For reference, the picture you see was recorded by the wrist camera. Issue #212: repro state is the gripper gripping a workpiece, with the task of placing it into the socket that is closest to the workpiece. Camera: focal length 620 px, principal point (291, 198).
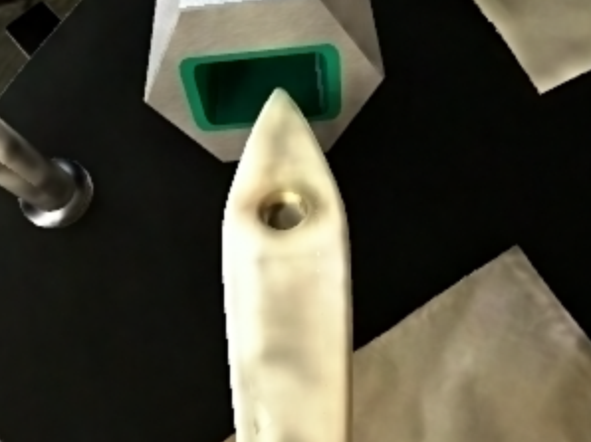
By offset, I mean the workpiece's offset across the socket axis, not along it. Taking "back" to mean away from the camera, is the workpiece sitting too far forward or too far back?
too far back
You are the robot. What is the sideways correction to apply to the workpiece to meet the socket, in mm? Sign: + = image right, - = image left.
-3 mm
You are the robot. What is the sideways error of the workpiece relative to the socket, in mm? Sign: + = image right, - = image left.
+3 mm
